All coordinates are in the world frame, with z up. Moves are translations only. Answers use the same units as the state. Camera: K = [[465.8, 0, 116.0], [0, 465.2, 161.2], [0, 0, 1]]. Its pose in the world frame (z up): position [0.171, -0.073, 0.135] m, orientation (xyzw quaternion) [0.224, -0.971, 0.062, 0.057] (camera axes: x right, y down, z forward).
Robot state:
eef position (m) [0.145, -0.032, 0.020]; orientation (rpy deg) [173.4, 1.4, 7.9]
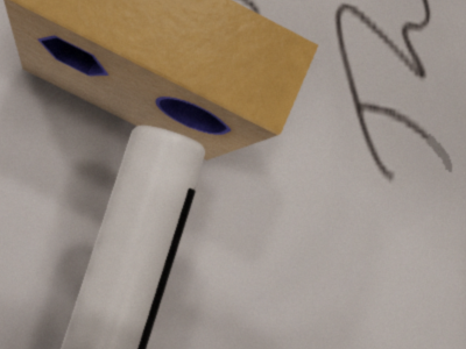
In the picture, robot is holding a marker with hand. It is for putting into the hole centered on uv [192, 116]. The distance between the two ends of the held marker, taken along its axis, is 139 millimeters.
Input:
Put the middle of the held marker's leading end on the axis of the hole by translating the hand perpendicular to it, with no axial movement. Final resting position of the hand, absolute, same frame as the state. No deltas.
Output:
[0.139, -0.032, 0.002]
